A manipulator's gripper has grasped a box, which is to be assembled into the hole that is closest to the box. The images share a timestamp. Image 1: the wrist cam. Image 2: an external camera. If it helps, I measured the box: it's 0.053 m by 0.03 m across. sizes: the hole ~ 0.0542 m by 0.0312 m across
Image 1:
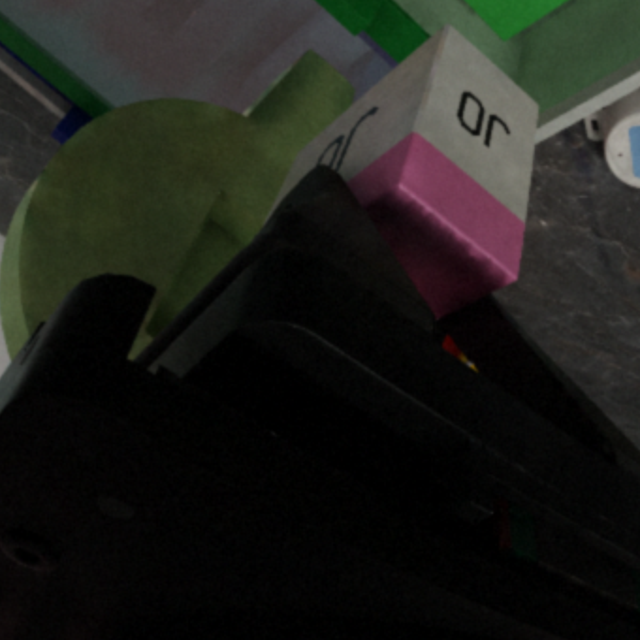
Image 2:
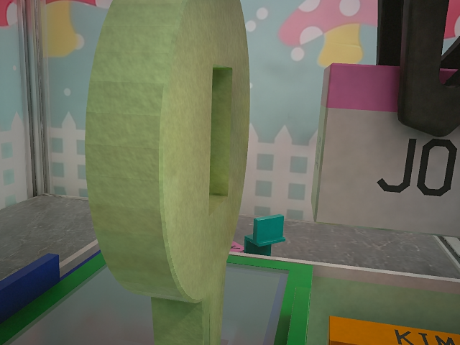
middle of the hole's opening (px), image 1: [227, 286]
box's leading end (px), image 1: [311, 255]
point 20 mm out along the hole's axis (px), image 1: [265, 265]
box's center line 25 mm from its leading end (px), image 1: [373, 213]
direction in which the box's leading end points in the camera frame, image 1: [-0.58, 0.44, 0.69]
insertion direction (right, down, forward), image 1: [-0.62, 0.38, 0.68]
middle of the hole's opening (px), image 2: [221, 138]
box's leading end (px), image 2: [319, 140]
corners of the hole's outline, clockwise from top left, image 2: [212, 63], [232, 67], [228, 196], [208, 216]
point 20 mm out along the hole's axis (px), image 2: [272, 141]
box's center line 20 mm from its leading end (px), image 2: [376, 145]
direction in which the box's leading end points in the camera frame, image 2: [-0.99, -0.09, 0.13]
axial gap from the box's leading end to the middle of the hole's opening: 37.1 mm
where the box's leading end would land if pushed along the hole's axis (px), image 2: [219, 134]
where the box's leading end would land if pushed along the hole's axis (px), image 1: [233, 297]
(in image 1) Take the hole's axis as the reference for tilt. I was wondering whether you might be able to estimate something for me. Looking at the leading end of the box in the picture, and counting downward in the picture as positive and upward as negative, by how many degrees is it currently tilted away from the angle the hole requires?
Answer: +4°
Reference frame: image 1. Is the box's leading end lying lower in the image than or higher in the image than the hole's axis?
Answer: lower
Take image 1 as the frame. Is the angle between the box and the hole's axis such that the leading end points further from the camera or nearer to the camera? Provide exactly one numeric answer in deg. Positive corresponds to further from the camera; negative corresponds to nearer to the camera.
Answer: 1
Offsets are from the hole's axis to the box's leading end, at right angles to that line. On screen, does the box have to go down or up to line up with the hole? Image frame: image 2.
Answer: Down
